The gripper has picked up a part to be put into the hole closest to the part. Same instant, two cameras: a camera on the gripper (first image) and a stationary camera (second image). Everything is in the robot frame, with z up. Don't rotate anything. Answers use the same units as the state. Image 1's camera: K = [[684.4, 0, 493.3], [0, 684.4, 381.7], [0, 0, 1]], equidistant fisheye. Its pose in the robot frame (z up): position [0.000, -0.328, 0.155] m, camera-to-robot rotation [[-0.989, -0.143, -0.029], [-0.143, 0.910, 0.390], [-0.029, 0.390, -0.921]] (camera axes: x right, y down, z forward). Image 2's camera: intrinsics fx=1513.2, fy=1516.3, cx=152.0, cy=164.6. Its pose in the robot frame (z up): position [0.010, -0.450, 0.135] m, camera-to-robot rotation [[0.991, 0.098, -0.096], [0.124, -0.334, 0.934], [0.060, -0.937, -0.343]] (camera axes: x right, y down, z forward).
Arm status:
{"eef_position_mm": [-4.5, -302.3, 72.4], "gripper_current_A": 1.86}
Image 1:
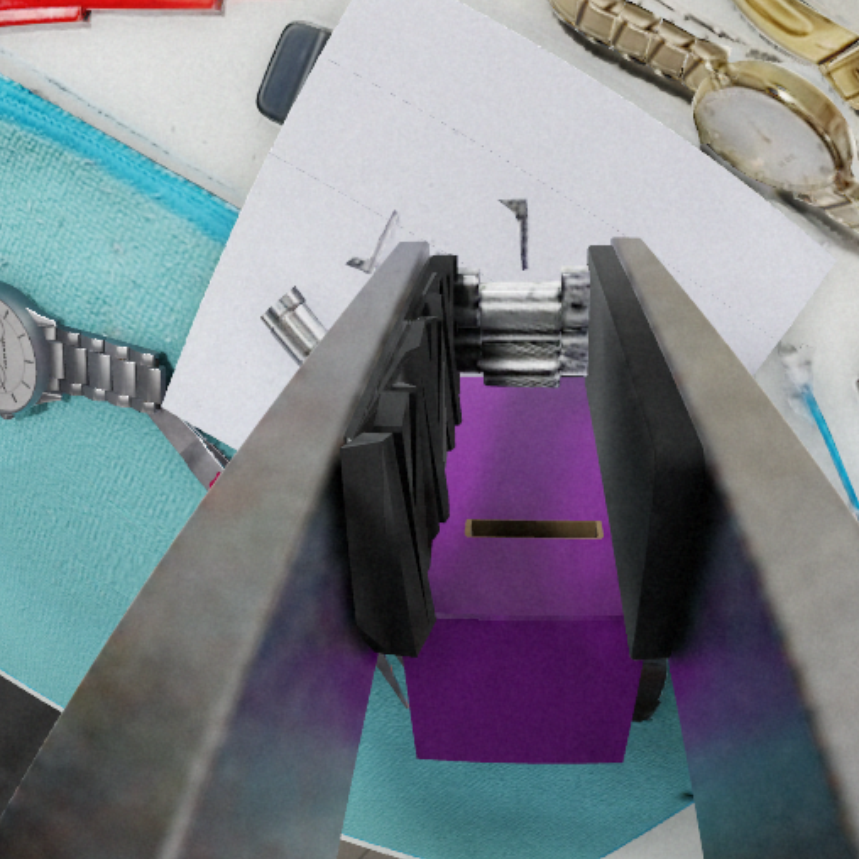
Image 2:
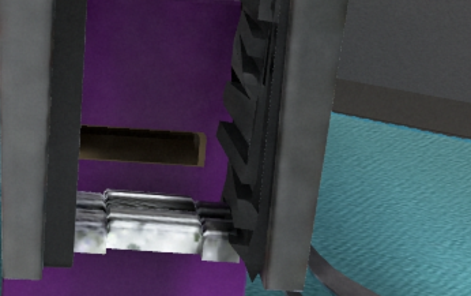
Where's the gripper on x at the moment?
-4.5 mm
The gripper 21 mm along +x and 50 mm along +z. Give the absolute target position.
[16.5, -302.3, 122.4]
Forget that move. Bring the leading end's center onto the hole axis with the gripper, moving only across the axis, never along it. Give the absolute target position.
[-6.5, -302.6, 70.5]
